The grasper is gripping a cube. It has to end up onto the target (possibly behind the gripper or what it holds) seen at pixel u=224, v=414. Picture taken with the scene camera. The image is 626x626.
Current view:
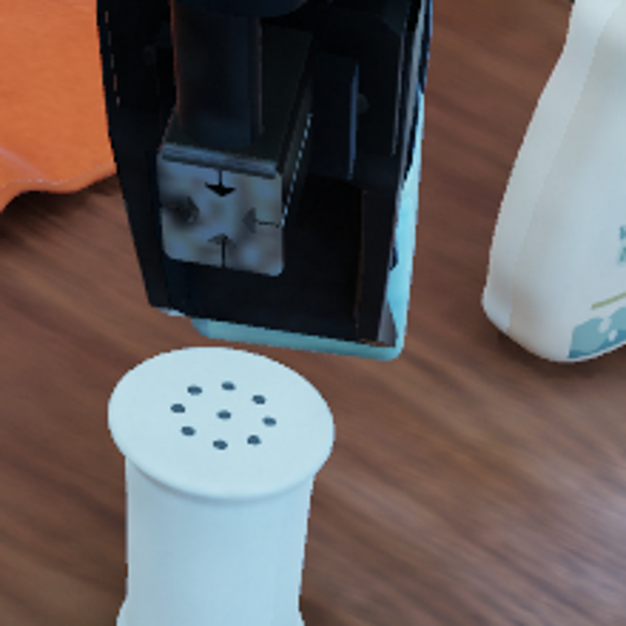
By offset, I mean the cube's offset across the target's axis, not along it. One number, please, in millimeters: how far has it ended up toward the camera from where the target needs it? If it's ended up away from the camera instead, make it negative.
+2 mm

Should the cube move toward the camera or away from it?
away

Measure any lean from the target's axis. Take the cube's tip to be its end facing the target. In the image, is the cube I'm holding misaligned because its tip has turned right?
Yes

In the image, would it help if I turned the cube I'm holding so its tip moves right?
No

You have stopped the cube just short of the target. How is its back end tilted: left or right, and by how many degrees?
Left, 4.3°

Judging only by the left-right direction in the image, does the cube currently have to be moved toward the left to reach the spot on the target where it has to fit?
Yes

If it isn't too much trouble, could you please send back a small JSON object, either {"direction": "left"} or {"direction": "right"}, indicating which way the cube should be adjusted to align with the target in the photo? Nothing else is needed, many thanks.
{"direction": "left"}
